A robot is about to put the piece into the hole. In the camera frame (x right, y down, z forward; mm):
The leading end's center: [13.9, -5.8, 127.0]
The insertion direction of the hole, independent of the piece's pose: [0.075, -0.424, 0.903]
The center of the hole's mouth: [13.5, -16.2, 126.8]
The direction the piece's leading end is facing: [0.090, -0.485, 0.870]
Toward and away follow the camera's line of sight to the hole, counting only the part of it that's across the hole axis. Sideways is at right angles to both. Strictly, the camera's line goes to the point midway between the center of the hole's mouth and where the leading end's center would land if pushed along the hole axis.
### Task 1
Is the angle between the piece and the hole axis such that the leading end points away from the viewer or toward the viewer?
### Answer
Toward
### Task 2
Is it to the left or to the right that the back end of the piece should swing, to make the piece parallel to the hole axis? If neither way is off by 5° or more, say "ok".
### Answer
ok
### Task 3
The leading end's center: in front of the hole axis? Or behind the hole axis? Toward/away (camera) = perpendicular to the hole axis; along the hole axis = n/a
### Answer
Behind
